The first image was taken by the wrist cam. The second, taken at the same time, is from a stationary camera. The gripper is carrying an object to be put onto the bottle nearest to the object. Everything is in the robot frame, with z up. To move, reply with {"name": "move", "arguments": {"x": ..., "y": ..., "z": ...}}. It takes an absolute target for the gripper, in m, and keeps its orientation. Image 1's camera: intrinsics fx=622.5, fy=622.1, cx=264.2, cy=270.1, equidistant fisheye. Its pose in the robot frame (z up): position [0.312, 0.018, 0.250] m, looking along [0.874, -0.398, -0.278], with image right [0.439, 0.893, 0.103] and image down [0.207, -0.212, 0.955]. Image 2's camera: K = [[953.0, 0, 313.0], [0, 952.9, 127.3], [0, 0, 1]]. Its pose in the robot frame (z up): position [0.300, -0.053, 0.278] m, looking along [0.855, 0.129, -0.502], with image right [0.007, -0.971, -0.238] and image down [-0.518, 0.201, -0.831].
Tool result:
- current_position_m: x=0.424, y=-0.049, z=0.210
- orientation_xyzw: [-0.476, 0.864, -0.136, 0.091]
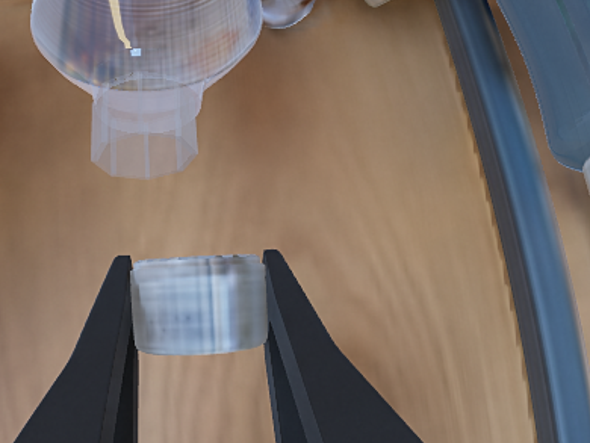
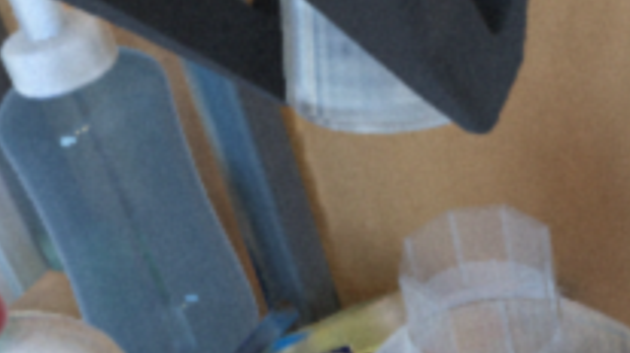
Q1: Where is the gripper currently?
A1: x=0.424, y=-0.049, z=0.210

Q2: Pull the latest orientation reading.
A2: [-0.476, 0.864, -0.136, 0.091]
